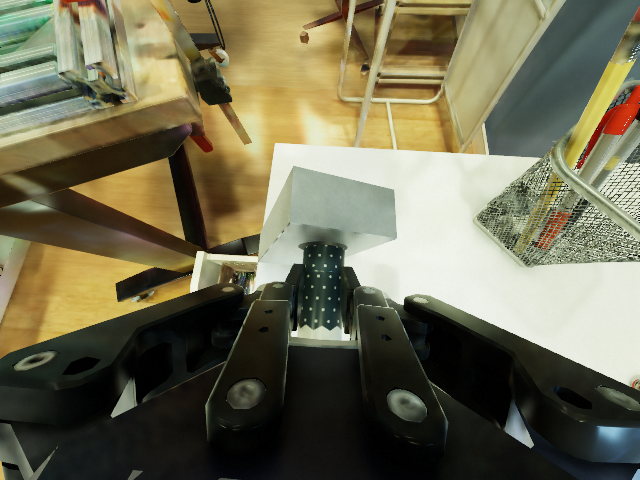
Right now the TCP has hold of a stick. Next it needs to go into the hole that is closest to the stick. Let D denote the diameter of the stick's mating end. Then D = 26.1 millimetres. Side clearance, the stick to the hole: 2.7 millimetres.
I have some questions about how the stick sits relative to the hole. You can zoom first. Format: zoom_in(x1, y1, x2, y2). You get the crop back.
zoom_in(250, 230, 410, 390)
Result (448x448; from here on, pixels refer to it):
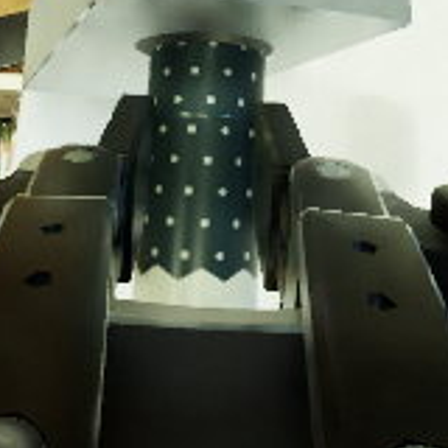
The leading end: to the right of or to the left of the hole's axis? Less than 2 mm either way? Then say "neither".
neither
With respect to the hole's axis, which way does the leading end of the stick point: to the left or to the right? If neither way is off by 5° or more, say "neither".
neither
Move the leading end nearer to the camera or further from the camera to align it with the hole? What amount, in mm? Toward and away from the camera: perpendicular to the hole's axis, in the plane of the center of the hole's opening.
Unclear from this view: probably between 7.0 mm nearer and 5.0 mm further. A closer look or another angle would help.
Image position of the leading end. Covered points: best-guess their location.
(208, 53)
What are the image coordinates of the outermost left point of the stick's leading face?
(150, 51)
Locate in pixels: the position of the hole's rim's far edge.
(203, 63)
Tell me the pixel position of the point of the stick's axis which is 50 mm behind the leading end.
(198, 291)
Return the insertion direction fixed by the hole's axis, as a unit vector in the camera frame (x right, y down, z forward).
[0.03, -0.96, 0.26]
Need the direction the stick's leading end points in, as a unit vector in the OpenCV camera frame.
[0.04, -0.97, 0.24]
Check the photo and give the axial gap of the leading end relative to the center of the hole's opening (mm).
1.3 mm
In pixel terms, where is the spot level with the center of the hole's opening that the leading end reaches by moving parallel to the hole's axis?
(208, 47)
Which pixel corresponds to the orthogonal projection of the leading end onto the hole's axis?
(203, 55)
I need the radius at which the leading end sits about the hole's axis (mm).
2.0 mm
